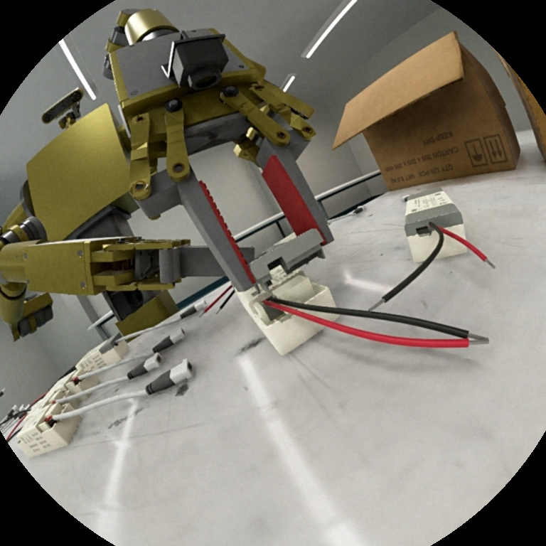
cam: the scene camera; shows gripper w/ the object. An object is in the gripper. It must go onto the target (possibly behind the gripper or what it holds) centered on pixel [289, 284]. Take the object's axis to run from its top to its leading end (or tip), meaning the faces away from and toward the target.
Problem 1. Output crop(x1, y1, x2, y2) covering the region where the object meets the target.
crop(230, 220, 350, 340)
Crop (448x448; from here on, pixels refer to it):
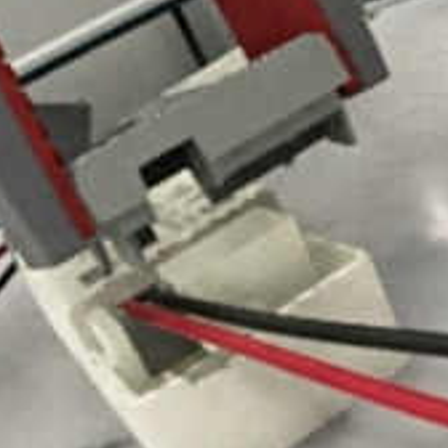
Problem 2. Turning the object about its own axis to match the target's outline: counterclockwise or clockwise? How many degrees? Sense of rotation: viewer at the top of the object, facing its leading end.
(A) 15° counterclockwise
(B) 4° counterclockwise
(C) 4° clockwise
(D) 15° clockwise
C
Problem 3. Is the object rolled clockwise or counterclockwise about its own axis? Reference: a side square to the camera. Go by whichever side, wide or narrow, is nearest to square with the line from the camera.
counterclockwise
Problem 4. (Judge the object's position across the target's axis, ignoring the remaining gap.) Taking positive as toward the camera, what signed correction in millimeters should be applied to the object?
-8.8 mm
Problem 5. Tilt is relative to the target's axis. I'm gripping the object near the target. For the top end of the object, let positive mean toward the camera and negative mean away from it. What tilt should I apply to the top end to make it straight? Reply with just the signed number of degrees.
10
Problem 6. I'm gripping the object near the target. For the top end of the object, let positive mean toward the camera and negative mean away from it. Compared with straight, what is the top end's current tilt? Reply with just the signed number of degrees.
-10
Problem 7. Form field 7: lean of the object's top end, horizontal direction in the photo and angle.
Left, 3°
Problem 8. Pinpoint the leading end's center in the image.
(229, 215)
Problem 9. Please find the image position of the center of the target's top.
(223, 242)
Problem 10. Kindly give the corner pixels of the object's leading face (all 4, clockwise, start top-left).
(105, 279), (291, 165), (360, 146), (146, 281)
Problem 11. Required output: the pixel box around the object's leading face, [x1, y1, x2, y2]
[105, 146, 360, 281]
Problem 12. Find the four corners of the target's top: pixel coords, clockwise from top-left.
(154, 267), (258, 205), (295, 215), (182, 284)
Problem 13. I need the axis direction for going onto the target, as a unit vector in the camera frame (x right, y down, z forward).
[0.44, 0.86, 0.25]
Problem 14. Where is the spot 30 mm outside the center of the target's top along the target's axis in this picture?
(136, 67)
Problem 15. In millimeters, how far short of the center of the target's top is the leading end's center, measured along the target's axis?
6.3 mm
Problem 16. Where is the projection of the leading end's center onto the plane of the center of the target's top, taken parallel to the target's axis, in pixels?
(247, 252)
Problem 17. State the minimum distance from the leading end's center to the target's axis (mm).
9.1 mm
